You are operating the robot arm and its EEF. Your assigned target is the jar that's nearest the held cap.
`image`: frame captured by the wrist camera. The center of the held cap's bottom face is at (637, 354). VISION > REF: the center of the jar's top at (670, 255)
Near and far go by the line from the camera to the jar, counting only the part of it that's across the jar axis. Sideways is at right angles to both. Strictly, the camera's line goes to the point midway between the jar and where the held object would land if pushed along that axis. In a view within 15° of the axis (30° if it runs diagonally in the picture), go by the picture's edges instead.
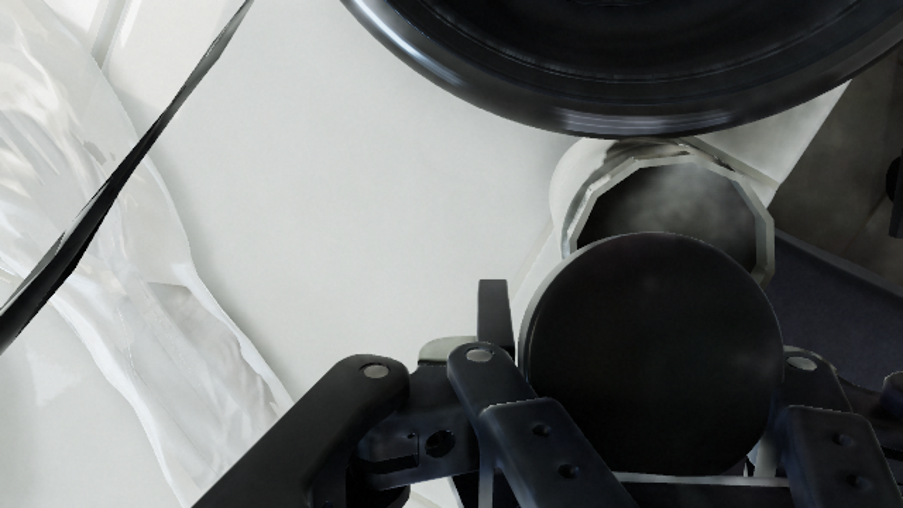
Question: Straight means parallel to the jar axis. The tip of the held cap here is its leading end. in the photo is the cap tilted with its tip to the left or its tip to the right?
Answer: left

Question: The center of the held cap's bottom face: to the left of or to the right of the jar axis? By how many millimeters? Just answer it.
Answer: Left, 14 mm

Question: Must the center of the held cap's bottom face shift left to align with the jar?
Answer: No

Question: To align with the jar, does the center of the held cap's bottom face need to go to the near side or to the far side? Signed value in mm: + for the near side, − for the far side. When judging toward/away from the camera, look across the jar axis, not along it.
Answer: 11

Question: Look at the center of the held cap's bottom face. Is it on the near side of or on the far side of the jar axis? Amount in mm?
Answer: Far side, 11 mm

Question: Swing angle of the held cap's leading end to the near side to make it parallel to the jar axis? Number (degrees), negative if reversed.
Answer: 8

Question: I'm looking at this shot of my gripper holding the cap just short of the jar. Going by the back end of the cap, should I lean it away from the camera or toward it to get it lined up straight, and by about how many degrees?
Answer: Away from the camera, 8°
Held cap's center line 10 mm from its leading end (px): (653, 363)
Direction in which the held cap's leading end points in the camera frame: [-0.01, 0.00, 1.00]
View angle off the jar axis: 17°
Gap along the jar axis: 9 mm
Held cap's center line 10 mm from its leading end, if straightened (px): (646, 376)
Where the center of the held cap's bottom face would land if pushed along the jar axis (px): (630, 337)
